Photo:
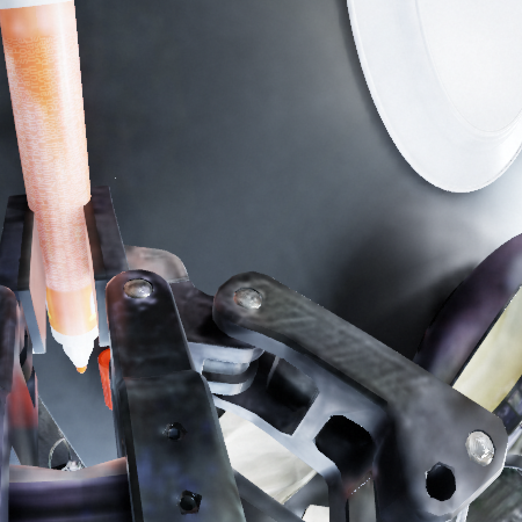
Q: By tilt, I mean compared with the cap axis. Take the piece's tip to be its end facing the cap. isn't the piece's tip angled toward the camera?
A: no
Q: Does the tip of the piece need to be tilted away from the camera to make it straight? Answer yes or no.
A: no
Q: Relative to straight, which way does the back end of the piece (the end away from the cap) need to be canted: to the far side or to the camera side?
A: Far side
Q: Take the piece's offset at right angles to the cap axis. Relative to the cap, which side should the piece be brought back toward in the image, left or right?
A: Right
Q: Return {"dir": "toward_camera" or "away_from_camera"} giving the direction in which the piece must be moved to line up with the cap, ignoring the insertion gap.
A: {"dir": "away_from_camera"}
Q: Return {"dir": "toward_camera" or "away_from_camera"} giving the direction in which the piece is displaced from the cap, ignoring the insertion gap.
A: {"dir": "toward_camera"}
